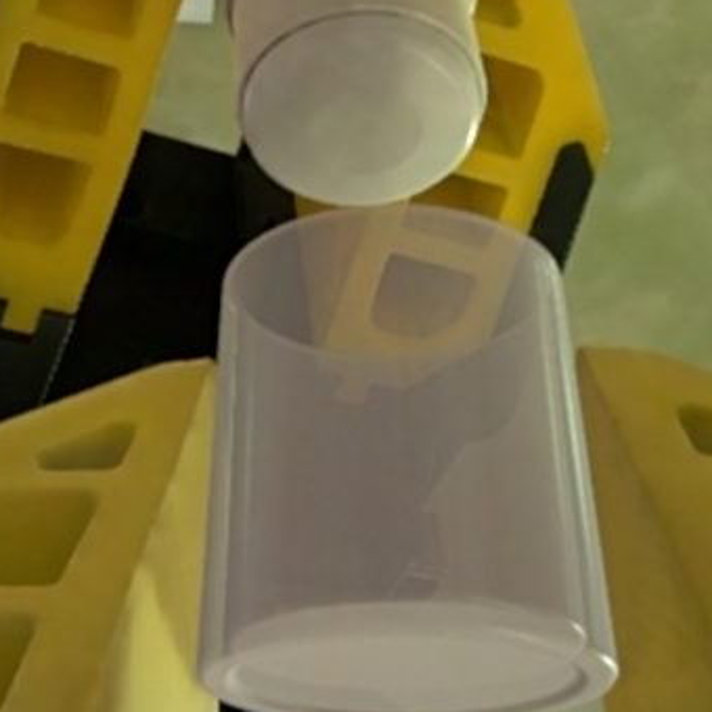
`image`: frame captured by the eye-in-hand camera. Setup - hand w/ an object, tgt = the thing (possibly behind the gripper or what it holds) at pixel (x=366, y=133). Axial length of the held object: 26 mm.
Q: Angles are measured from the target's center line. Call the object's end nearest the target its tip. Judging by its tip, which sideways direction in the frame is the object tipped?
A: Right

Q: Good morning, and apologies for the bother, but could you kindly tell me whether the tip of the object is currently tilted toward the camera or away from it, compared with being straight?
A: Toward
